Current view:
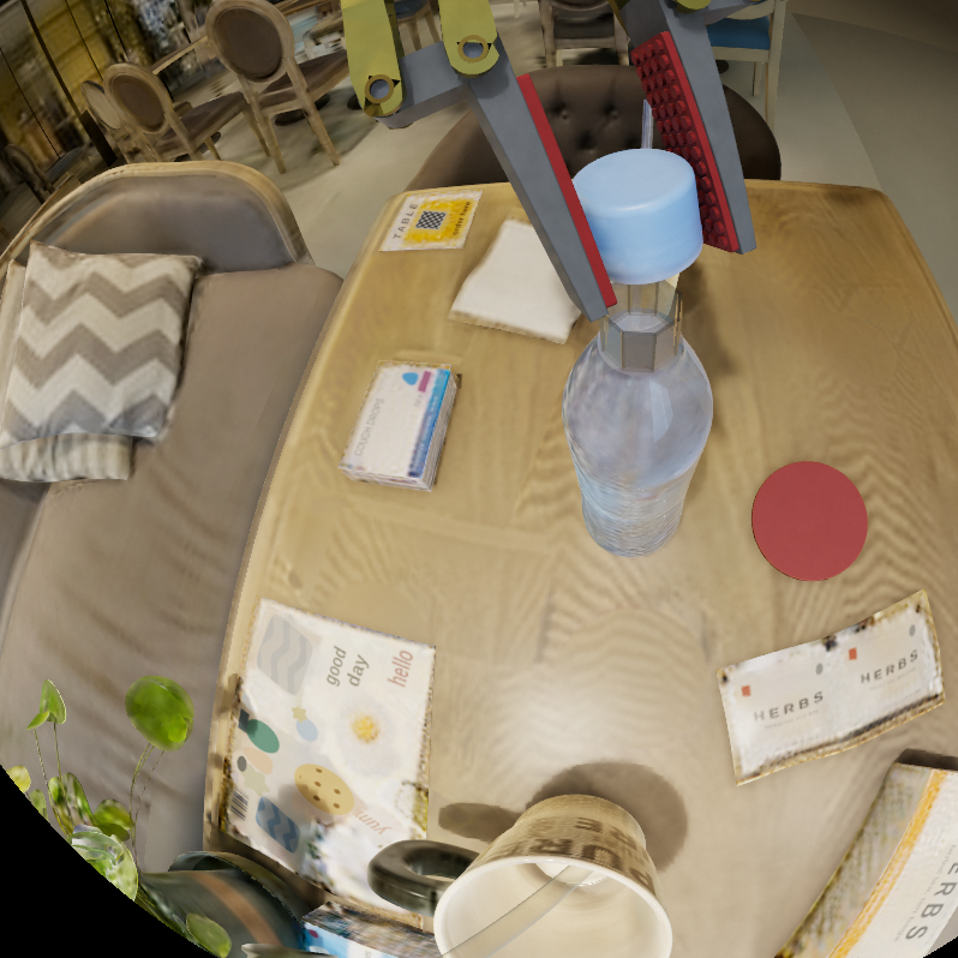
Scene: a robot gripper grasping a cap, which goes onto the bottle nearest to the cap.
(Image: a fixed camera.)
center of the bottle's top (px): (641, 303)
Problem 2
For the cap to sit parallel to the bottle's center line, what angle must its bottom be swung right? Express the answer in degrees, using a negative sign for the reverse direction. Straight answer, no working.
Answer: -9
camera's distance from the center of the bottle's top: 14.8 cm
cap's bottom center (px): (643, 247)
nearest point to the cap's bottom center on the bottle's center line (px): (642, 247)
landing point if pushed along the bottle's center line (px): (642, 303)
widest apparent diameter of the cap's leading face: 118 px
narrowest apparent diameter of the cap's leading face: 72 px
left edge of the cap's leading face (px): (585, 253)
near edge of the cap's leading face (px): (642, 287)
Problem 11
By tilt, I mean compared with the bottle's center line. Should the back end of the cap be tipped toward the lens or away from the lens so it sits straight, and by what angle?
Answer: Toward the lens, 4°
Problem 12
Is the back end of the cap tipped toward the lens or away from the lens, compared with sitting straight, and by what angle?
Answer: Away from the lens, 4°
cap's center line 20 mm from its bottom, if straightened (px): (644, 185)
